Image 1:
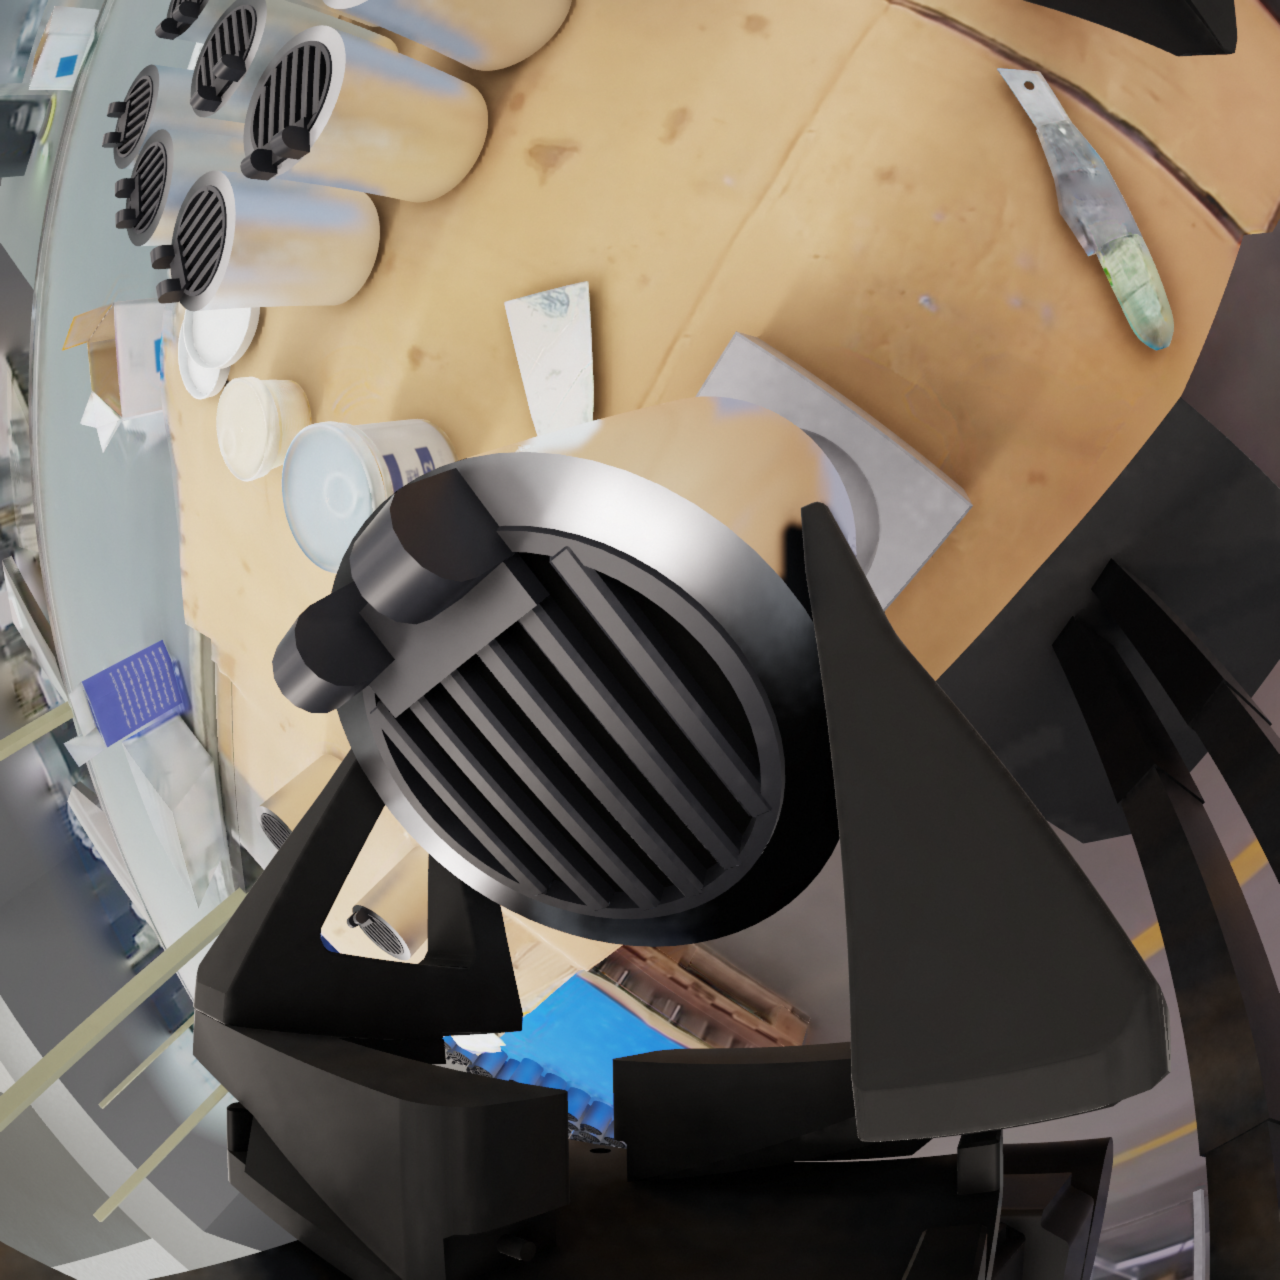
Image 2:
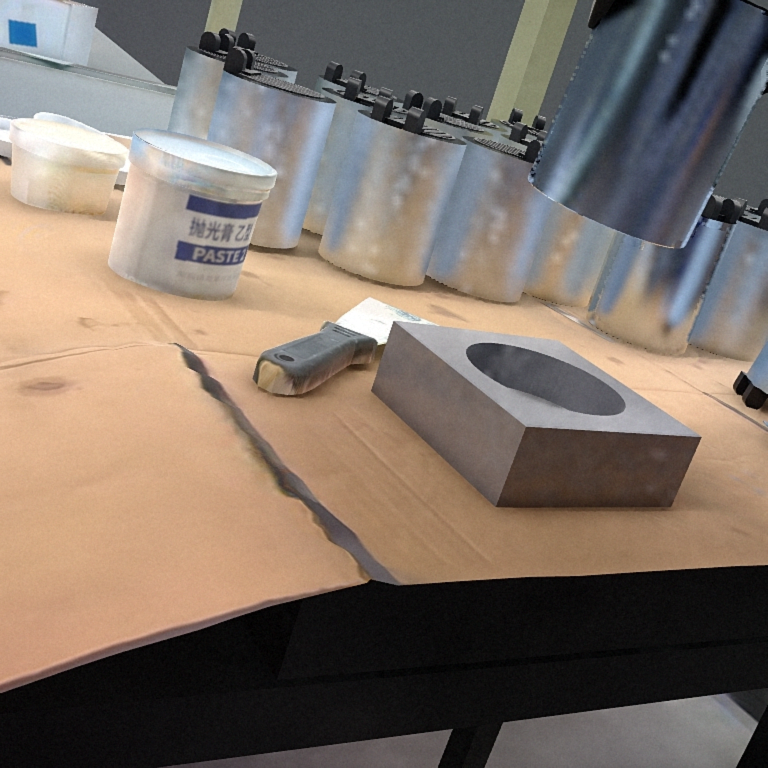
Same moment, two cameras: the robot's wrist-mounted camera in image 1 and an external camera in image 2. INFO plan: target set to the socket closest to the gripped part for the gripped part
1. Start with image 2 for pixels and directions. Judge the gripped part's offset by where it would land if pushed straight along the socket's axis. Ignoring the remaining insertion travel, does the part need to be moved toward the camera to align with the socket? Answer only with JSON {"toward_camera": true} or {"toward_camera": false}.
{"toward_camera": true}
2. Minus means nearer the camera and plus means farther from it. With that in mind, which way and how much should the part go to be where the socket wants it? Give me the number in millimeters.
-15.2 mm
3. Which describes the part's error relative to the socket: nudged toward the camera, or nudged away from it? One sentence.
It's nudged away from the camera.
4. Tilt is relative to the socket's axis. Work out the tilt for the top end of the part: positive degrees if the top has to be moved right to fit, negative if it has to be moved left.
-4°
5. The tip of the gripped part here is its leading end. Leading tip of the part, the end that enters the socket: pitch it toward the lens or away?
Toward the lens
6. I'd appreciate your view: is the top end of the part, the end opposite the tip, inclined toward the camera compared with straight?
Yes
